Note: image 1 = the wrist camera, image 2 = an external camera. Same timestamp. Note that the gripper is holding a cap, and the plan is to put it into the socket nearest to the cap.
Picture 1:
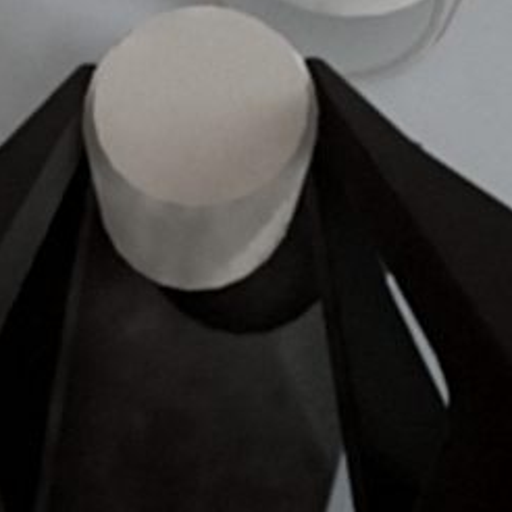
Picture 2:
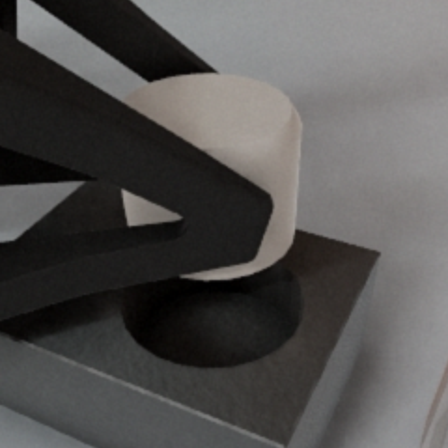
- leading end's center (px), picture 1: [197, 177]
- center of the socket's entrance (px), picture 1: [241, 210]
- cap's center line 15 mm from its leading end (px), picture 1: [199, 139]
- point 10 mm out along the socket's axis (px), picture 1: [245, 190]
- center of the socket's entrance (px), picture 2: [212, 299]
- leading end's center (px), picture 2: [212, 228]
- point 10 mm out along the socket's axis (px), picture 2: [209, 267]
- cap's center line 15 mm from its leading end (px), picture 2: [207, 170]
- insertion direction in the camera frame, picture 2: [0.01, 0.71, 0.71]
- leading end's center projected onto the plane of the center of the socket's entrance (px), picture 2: [216, 273]
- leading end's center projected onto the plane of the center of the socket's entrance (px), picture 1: [196, 206]
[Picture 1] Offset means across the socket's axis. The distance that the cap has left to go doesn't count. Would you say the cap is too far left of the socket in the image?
Yes
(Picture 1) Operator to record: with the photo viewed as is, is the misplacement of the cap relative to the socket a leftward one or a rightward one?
Leftward
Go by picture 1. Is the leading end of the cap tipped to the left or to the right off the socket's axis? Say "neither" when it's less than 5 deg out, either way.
neither
